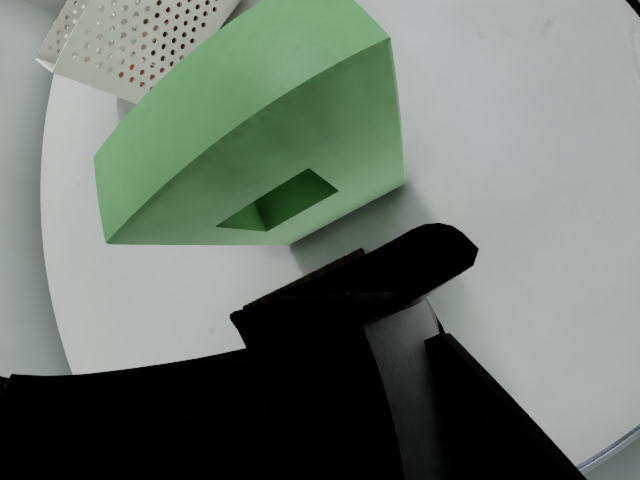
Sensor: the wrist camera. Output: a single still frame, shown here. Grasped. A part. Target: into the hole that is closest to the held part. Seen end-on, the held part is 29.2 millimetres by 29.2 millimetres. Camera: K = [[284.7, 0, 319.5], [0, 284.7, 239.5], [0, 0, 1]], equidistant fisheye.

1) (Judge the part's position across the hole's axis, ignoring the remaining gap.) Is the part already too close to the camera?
Yes

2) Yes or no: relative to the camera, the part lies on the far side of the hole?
No

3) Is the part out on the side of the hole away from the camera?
No
